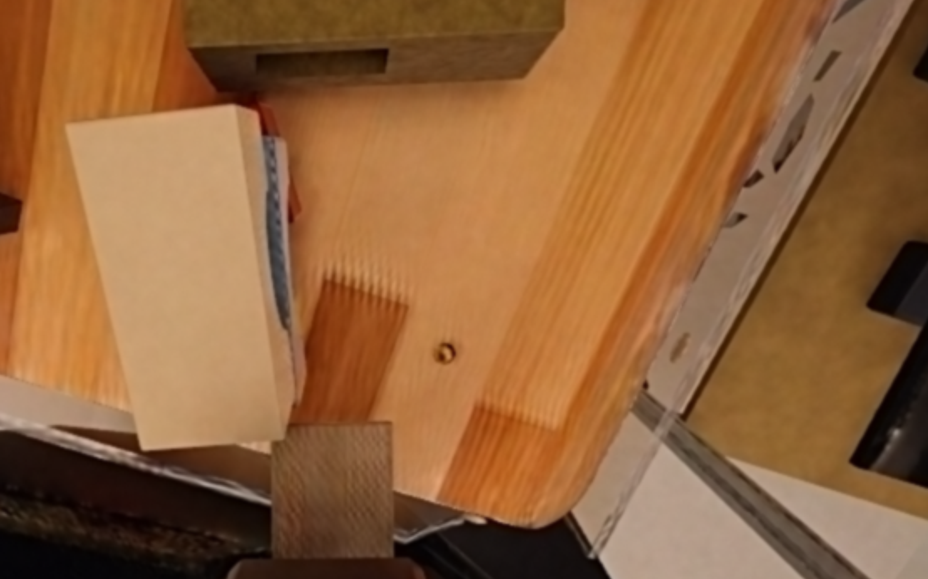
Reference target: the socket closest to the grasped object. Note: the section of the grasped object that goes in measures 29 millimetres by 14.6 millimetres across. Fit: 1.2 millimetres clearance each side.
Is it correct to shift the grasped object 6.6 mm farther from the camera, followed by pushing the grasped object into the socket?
No. Tilt the grasped object's rear end 9° farther from the camera, pivoting on its leading end. Then make that move, and push it straight in.
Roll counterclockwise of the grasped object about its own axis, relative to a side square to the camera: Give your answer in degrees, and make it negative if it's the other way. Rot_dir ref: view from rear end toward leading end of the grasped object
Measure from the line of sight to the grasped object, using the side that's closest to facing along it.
1
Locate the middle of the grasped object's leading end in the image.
[331, 422]
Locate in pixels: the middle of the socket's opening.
[319, 64]
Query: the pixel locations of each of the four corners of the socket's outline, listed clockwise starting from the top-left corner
[245, 54], [388, 48], [385, 73], [256, 79]
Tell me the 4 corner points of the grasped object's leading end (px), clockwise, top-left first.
[270, 423], [276, 422], [388, 420], [392, 421]
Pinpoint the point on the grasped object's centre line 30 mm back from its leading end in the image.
[334, 542]
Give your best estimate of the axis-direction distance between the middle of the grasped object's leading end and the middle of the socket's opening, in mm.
83.1 mm
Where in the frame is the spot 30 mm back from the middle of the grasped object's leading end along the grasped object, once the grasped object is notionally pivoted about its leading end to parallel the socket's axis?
[336, 537]
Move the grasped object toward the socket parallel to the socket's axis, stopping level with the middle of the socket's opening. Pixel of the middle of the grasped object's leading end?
[318, 54]
